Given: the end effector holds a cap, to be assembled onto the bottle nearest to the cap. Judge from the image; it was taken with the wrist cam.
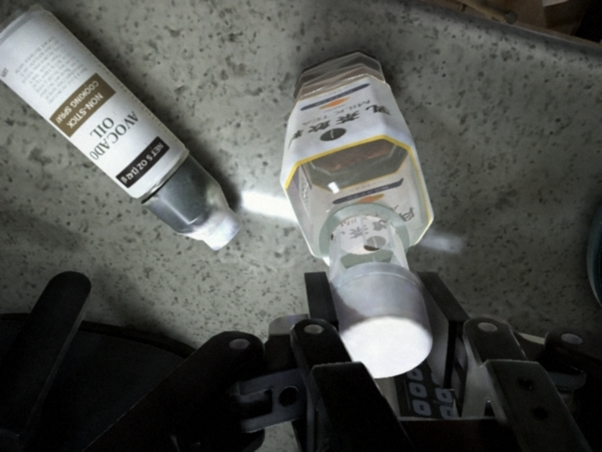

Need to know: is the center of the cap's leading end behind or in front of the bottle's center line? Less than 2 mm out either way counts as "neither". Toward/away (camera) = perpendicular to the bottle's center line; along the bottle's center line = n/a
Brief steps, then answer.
Leading end at [372, 294], bottle at [369, 275]
Gap along the axis ≈ 6.2 mm
Pushed straight on, it lands at [370, 283]
Its miss has a component of 8.2 px away from the viewer
Scale that way ≈ 2.4 px/mm
Offset = 8.2 / 2.4 = 3.4 mm
=> Behind
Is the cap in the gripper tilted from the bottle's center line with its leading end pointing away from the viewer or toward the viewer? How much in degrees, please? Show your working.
Leading end at [372, 294]
20 mm back along its center line: [380, 345]
If it were straight, that would be at [378, 336]
The difference has a component of 10.7 px away from the viewer
At about 2.53 px/mm, that's 10.7 / 2.53 = 4.2 mm
Its tail end leans asin(4.2 / 20) = 12° that way, so its leading end points toward the viewer
=> Toward, 12°
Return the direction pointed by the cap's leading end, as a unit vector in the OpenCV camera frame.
[-0.03, -0.67, 0.74]
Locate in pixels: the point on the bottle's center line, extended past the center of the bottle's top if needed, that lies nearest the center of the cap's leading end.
[370, 286]
